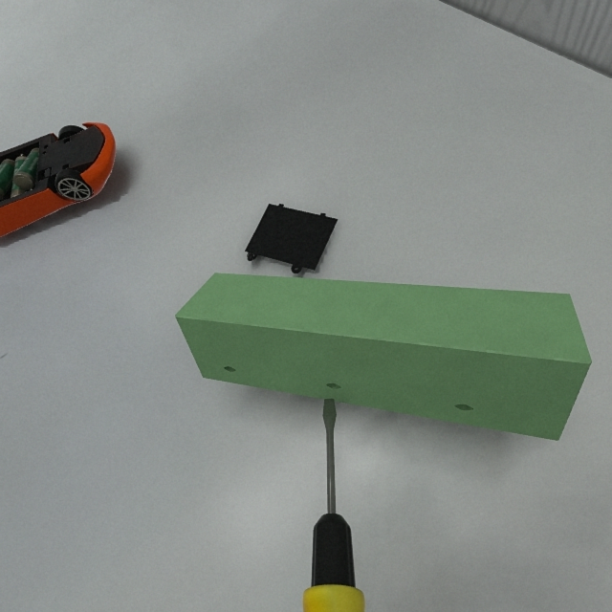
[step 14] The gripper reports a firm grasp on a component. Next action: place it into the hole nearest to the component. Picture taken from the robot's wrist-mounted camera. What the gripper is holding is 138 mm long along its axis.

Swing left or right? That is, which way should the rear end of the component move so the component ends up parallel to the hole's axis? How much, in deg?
left, 17°
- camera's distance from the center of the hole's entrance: 16.4 cm
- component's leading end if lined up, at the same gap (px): (329, 398)
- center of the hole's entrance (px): (333, 386)
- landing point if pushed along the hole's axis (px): (333, 386)
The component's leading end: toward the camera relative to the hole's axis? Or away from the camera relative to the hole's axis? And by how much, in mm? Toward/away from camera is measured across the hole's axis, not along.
0 mm
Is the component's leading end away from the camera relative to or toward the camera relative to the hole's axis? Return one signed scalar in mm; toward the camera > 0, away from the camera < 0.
0
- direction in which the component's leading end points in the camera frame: [0.03, -0.64, 0.77]
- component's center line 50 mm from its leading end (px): (332, 531)
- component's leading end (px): (329, 398)
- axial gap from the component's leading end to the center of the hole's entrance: 7 mm
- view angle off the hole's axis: 52°
